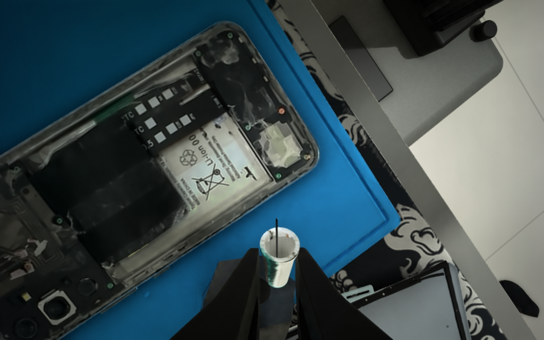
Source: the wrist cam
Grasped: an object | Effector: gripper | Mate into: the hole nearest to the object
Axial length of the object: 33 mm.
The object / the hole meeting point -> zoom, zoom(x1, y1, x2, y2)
zoom(200, 130, 410, 340)
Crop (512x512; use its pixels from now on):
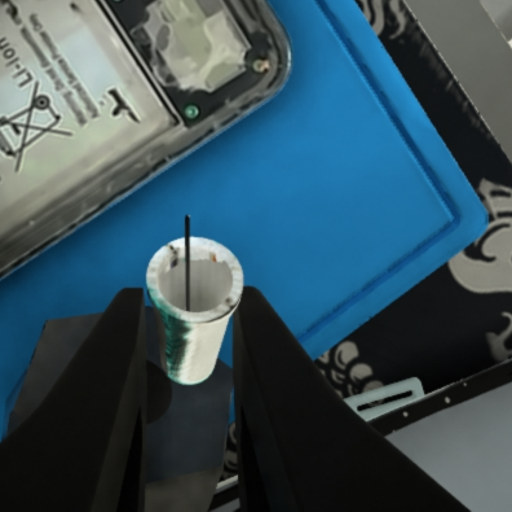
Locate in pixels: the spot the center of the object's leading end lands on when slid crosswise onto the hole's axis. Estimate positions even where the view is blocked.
[138, 355]
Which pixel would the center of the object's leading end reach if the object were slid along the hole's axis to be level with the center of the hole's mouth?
[177, 394]
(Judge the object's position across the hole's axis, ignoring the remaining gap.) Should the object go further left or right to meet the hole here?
left
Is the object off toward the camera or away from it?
away
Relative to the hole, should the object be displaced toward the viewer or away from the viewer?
Toward the viewer
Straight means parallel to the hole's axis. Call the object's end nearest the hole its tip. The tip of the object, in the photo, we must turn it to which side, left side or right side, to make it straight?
left
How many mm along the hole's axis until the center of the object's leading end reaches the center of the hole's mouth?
7.0 mm
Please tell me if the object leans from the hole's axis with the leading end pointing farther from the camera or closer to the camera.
Farther
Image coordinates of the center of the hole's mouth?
[129, 388]
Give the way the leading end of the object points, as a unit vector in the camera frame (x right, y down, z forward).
[-0.02, 0.69, 0.72]
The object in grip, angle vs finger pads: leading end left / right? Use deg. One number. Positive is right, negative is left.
-2
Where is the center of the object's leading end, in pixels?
[187, 361]
